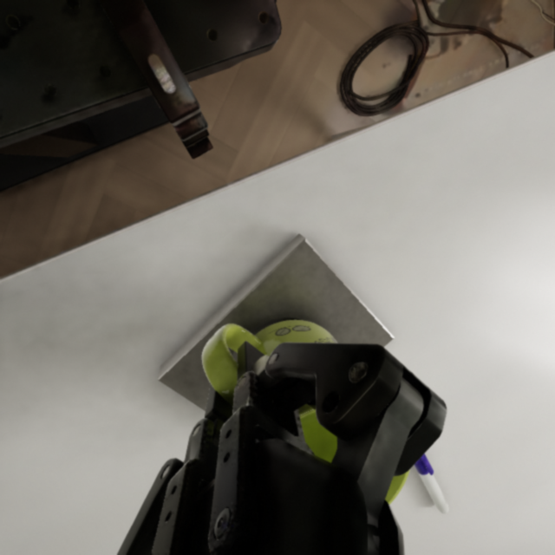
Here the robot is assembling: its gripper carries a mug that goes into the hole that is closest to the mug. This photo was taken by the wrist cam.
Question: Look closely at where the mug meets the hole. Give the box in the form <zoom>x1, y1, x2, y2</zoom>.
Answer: <zoom>160, 260, 430, 530</zoom>
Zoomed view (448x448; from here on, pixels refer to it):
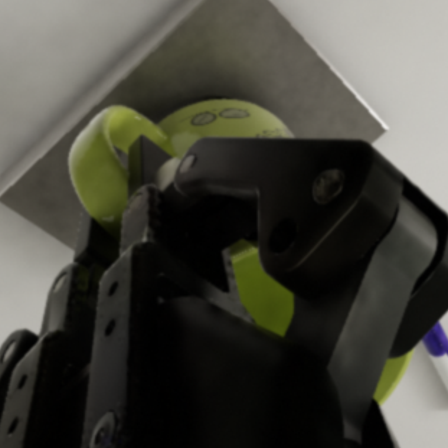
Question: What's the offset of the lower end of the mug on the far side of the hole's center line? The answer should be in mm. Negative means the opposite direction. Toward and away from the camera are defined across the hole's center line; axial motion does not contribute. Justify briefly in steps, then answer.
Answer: Leading end at [215, 180], hole at [200, 171]
Gap along the axis ≈ 22.5 mm
Pushed straight in, it lands at [204, 154]
Its miss has a component of 14.2 px to the near side
Scale that way ≈ 1.63 px/mm
Offset = 14.2 / 1.63 = 8.7 mm
Final answer: -8.7
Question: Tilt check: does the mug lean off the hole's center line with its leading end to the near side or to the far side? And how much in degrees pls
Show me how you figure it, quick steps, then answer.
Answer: If it were straight, the mug would be seen about 38° from end-on
It's seen about 35° from end-on
Its back end leans 38 - 35 = 3° to the near side, so its leading end points to the far side
Final answer: Far side, 3 deg
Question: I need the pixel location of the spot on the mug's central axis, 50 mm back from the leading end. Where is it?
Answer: [244, 254]
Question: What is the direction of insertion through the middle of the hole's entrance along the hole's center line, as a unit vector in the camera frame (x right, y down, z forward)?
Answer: [-0.20, -0.33, 0.92]
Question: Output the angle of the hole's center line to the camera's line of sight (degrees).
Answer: 37 deg
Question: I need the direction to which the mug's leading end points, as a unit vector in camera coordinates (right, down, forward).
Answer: [-0.18, -0.28, 0.94]
